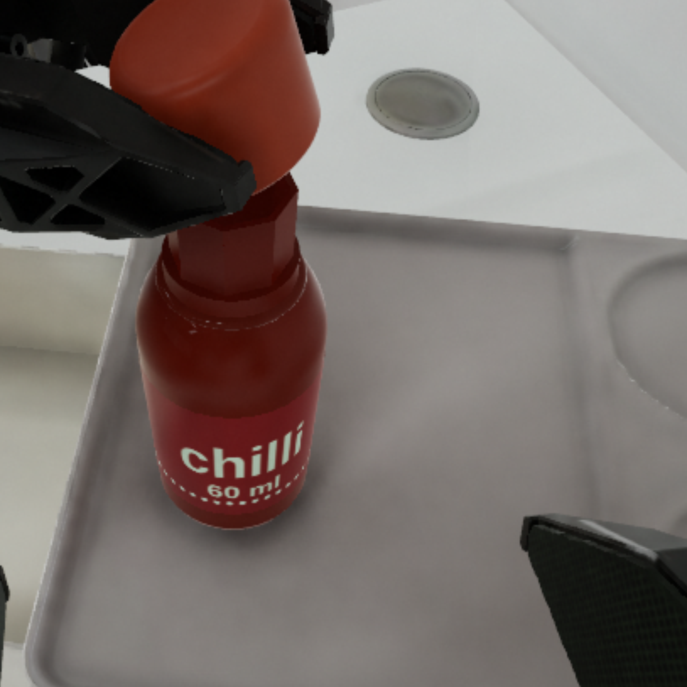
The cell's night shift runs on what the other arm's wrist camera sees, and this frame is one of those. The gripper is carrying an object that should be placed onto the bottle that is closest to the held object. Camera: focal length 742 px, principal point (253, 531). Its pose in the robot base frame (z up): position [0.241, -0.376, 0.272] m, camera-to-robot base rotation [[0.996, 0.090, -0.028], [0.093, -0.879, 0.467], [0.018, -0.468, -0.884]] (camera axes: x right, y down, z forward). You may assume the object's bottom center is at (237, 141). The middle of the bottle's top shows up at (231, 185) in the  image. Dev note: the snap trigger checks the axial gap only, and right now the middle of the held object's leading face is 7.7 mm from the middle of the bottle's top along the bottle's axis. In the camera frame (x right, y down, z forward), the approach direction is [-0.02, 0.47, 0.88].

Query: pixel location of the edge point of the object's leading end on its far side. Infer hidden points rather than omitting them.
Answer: (236, 86)
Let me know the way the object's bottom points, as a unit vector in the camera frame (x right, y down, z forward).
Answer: [0.34, 0.41, 0.85]
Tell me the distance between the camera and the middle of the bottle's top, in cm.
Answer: 15.0 cm
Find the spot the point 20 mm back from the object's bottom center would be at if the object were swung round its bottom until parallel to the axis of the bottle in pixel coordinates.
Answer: (237, 18)
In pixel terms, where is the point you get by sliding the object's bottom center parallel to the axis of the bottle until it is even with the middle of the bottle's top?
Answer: (237, 180)
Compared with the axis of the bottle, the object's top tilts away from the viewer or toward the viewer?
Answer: toward
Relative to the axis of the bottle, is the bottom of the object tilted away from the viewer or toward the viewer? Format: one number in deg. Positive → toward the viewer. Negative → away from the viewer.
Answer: -2
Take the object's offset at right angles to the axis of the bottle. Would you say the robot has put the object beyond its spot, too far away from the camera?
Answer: Yes
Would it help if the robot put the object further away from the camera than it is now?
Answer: No
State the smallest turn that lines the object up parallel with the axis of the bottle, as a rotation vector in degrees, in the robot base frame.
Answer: [-4, 21, 0]
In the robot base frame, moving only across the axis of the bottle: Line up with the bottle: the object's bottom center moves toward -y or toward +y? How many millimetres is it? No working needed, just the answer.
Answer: -y, 1.5 mm
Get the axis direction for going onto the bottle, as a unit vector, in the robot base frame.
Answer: [0.00, 0.00, -1.00]
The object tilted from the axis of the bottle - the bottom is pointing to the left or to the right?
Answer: right
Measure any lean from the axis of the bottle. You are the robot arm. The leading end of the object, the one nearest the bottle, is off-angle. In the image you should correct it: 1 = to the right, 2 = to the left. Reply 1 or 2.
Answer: 2
